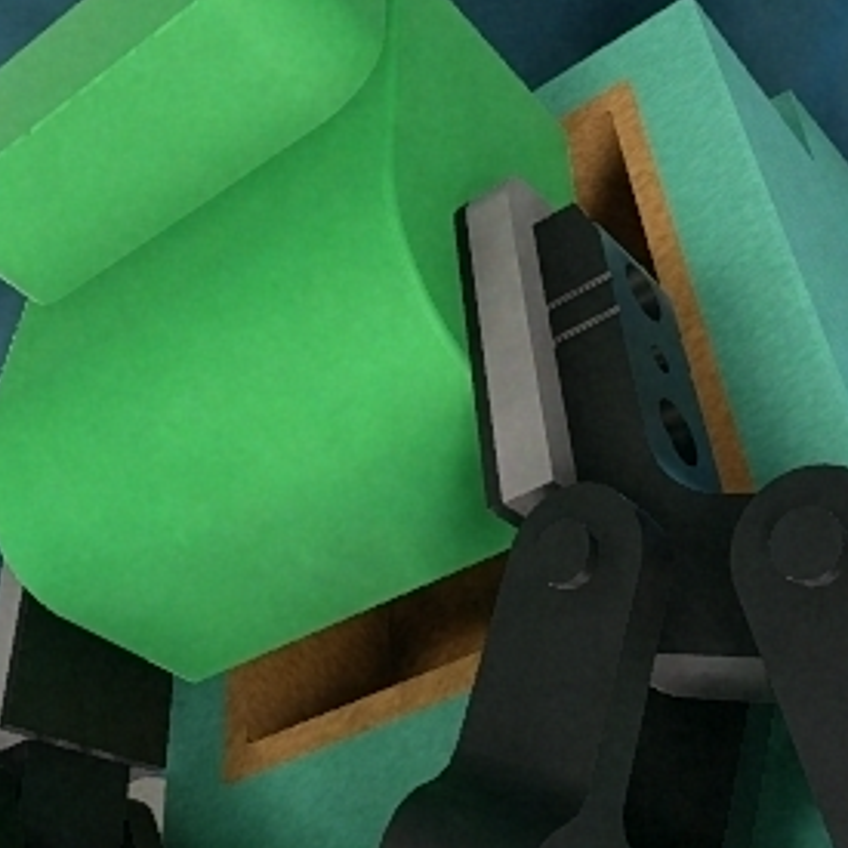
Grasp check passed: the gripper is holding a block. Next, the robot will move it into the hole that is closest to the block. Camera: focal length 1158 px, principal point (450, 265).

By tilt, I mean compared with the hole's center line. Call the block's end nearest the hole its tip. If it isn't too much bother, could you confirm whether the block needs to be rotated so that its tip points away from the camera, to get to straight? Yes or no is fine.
Yes

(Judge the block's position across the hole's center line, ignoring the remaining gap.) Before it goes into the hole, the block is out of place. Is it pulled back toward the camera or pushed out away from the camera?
Pushed out

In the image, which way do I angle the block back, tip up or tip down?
Tip up

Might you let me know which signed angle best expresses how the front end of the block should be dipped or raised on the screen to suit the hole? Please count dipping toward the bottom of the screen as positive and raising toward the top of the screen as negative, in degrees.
-4°

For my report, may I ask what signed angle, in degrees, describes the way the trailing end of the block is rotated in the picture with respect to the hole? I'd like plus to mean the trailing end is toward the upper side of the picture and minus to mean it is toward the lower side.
+4°
